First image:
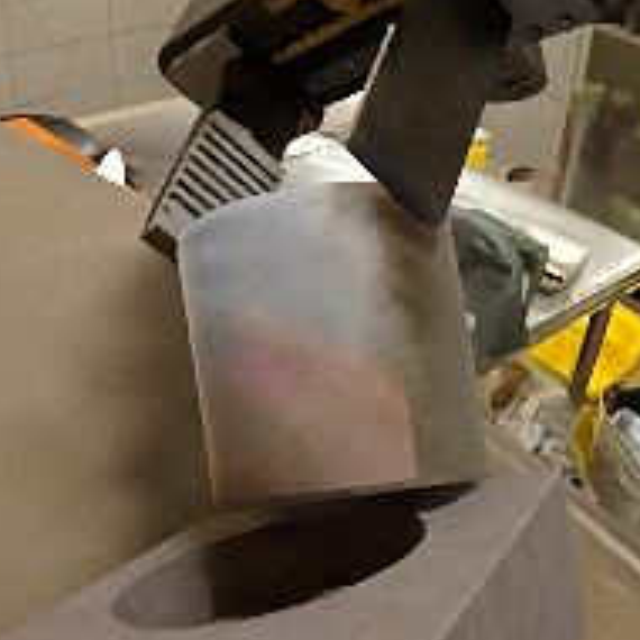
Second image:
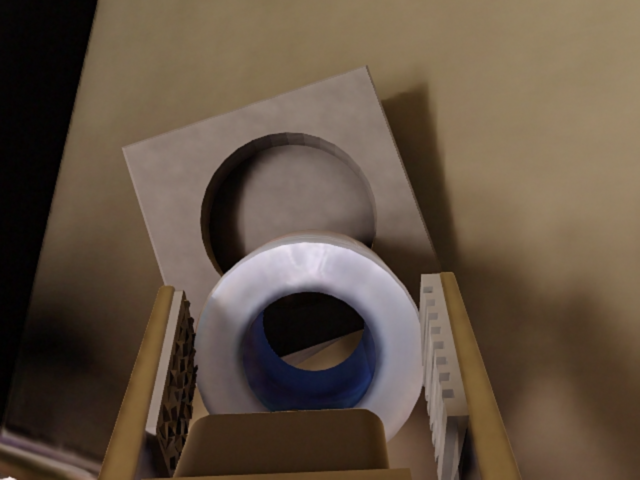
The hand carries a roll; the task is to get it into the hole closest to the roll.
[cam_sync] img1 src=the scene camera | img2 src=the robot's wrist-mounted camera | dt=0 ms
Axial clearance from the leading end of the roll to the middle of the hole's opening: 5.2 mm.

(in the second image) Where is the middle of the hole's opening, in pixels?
[288, 218]

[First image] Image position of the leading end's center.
[350, 478]

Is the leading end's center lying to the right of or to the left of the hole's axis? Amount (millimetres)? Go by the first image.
19.2 mm right

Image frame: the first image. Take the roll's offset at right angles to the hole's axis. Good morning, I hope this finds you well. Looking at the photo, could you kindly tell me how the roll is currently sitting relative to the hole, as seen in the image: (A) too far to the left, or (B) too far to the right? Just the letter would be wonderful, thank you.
B

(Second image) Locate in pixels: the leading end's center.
[313, 320]

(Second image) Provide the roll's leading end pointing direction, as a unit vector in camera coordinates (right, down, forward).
[0.01, -0.05, 1.00]

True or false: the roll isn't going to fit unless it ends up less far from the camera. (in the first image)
True

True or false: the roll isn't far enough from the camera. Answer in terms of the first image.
False

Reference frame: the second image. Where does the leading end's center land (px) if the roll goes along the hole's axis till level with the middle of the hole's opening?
[314, 320]

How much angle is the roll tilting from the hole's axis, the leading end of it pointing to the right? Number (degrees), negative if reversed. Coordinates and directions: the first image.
-7

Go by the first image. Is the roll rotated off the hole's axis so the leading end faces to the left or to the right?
Left

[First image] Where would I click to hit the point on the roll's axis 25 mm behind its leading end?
[332, 356]

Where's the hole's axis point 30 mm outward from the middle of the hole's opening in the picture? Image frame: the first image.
[218, 395]

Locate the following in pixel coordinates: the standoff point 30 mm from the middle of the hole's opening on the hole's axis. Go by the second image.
[281, 201]

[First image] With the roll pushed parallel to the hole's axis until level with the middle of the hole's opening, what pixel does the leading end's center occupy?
[356, 503]

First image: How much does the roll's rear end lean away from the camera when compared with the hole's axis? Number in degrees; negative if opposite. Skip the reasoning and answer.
7

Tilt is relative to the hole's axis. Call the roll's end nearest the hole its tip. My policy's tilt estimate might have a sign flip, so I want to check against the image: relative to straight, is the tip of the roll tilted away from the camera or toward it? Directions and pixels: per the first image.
The tip is tilted toward the camera.

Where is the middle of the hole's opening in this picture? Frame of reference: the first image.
[266, 561]

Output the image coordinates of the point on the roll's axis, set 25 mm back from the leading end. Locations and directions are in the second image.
[311, 335]
